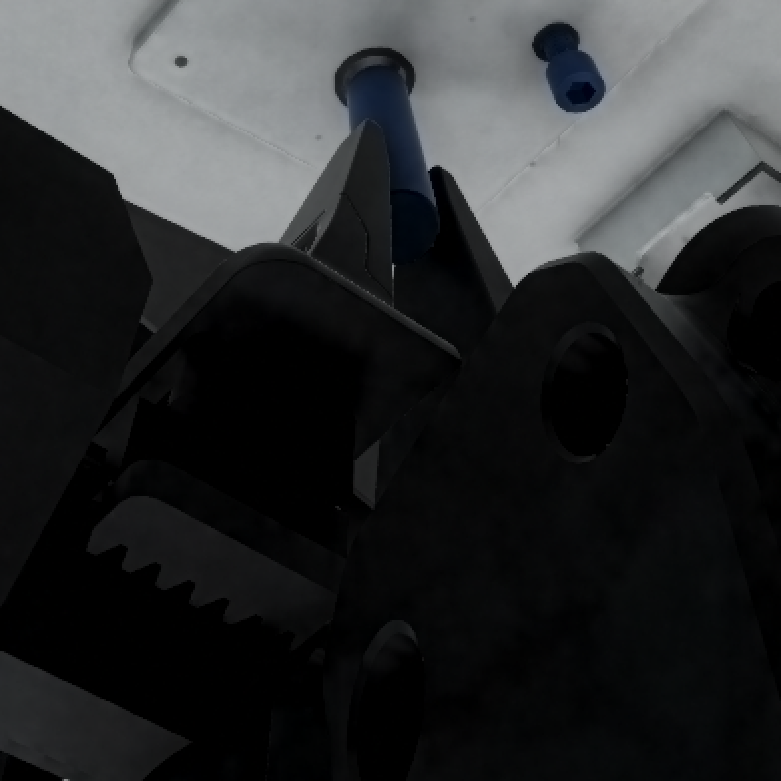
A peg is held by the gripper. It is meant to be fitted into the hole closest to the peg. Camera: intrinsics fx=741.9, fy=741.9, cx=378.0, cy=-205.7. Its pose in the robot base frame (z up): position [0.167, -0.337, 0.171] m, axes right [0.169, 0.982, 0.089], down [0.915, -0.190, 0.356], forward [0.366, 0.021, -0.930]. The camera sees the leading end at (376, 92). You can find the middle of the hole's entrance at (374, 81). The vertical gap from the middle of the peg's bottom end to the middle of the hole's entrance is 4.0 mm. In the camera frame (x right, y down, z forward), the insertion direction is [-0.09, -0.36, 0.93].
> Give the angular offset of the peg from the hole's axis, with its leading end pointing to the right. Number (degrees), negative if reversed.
-2
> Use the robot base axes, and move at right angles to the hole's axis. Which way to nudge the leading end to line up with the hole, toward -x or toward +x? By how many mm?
0.0 mm
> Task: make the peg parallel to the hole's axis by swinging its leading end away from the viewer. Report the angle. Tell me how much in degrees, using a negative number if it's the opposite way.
-13
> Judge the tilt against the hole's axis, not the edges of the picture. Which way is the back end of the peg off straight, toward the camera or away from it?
Toward the camera, by 13°.
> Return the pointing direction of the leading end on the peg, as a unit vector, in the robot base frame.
[0.23, -0.05, -0.97]
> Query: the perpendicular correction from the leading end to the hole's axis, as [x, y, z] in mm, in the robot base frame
[0.0, -0.2, 0.0]
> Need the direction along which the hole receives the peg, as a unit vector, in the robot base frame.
[0.00, 0.00, -1.00]
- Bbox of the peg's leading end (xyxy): [346, 63, 407, 121]
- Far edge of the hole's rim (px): (377, 106)
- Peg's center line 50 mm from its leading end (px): (400, 228)
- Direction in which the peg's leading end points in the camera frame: [-0.09, -0.13, 0.99]
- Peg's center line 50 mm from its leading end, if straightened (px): (398, 276)
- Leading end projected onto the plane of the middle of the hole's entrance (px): (375, 81)
